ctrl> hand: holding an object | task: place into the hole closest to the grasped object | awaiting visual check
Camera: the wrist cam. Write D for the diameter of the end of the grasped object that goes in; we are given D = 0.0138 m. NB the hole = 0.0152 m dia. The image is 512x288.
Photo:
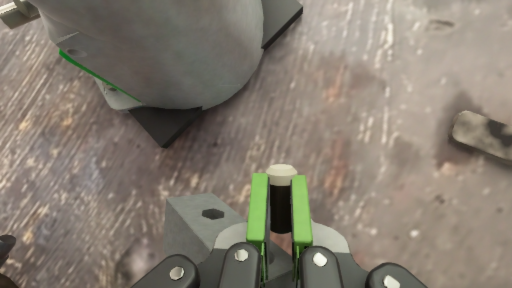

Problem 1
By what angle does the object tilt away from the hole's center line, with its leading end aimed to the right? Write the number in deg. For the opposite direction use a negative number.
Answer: 8

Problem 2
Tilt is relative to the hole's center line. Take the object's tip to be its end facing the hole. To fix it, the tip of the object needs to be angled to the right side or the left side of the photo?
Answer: It needs to be angled to the left side.

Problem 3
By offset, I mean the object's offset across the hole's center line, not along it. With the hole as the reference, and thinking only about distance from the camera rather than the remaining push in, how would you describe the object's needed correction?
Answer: Closer to the camera

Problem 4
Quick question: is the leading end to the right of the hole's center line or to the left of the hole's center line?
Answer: Right

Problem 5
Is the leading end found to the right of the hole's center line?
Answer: Yes

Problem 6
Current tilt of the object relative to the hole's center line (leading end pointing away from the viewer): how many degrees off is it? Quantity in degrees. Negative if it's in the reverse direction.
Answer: -1
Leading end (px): (281, 229)
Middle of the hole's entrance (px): (258, 255)
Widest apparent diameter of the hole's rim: 33 px
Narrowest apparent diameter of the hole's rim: 19 px
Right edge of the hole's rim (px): (274, 258)
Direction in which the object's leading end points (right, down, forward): [0.01, 0.99, 0.15]
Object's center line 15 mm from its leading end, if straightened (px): (286, 198)
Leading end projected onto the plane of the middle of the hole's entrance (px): (277, 253)
